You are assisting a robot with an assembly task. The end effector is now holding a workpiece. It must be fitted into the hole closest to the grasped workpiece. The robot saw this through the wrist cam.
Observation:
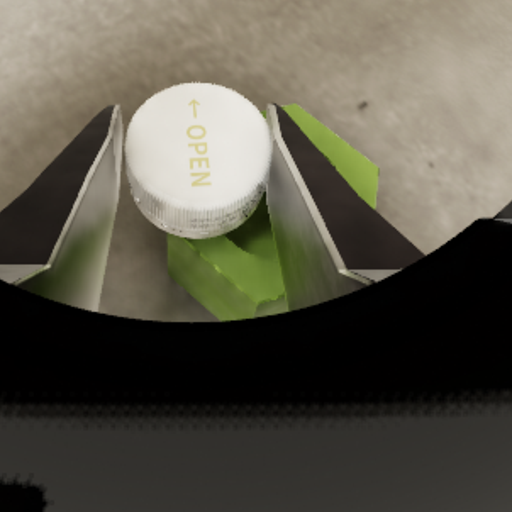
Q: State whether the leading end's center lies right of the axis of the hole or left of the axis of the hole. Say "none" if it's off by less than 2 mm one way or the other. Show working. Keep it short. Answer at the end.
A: Leading end at (197, 175), hole at (278, 195)
Gap along the axis ≈ 2.3 mm
Pushed straight in, it lands at (196, 180)
Its miss has a component of 83.4 px left
Scale that way ≈ 4.5 px/mm
Offset = 83.4 / 4.5 = 18.5 mm
So: Left
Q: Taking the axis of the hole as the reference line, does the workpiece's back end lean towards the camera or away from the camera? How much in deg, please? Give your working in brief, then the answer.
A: If it were straight, the workpiece would be seen about 28° from end-on
It's seen about 27° from end-on
Its back end leans 28 - 27 = 1° towards the camera, so its leading end points away from the camera
So: 1° towards
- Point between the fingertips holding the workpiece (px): (197, 119)
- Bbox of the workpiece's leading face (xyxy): [128, 117, 264, 239]
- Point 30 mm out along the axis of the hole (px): (302, 123)
